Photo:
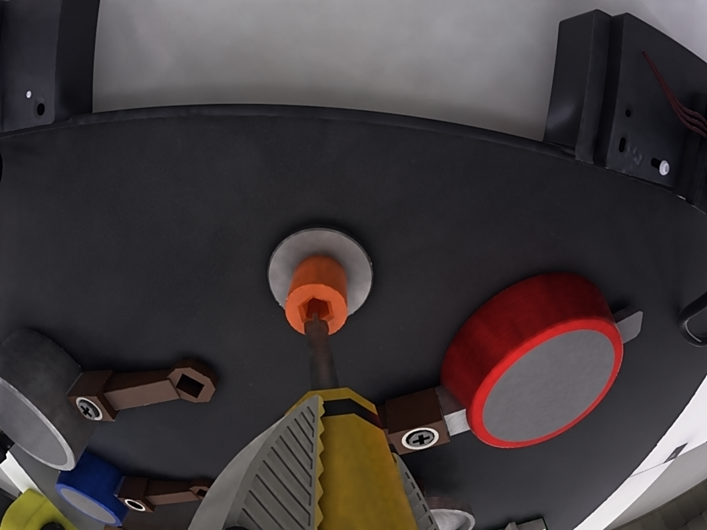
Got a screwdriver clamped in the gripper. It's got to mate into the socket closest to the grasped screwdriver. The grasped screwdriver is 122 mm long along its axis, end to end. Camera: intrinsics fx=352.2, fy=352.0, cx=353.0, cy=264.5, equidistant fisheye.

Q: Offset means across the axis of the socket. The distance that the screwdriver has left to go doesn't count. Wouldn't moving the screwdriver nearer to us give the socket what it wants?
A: Yes
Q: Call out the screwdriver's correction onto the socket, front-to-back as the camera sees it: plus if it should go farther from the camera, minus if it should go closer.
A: -2.1 mm
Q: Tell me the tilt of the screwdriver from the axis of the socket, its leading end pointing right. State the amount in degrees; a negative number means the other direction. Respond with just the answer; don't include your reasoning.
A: -6
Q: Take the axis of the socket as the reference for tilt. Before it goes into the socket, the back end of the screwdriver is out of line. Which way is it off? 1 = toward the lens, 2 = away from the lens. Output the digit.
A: 1
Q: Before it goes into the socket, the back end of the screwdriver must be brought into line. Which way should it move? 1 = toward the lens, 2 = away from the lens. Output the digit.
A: 2
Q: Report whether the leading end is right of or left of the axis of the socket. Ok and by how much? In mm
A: 0.3 mm right
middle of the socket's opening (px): (316, 311)
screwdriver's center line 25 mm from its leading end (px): (319, 350)
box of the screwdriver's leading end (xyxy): [303, 310, 327, 332]
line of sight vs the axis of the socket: 33°
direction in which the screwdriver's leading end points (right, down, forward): [-0.16, -0.28, 0.95]
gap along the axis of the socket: 4.8 mm
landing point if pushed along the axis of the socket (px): (316, 315)
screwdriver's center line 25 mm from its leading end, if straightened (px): (311, 358)
